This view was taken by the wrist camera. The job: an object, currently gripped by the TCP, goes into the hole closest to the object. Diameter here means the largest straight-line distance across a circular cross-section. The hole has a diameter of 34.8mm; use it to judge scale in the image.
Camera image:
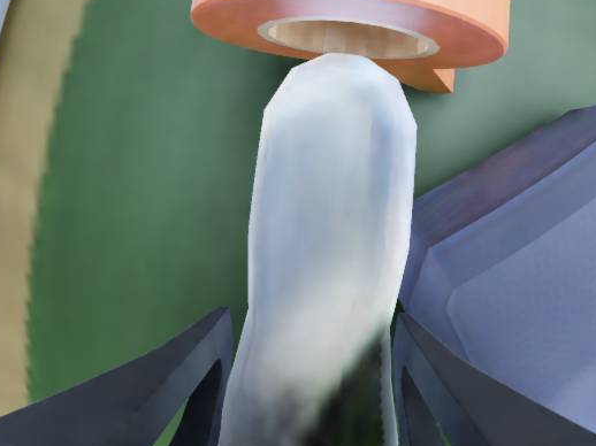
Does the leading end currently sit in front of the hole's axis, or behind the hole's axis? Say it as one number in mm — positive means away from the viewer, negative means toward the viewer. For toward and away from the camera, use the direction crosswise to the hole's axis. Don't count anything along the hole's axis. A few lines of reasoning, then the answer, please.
Leading end at [346, 57], hole at [347, 41]
Gap along the axis ≈ 3.3 mm
Pushed straight in, it lands at [348, 43]
Its miss has a component of 2.0 px away from the viewer
Scale that way ≈ 0.91 px/mm
Offset = 2.0 / 0.91 = 2.2 mm
So: 2.2

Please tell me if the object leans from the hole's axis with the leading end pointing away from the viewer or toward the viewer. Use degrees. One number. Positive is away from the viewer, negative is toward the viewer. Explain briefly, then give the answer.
If it were straight, the object would be seen about 80° from end-on
It's seen about 81° from end-on
Its rear end leans 81 - 80 = 1° away from the viewer, so its leading end points toward the viewer
So: -1
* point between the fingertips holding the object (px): [313, 328]
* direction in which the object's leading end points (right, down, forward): [0.11, -0.99, -0.12]
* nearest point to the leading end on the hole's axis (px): [346, 55]
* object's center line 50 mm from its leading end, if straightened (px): [324, 273]
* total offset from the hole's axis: 2.2 mm
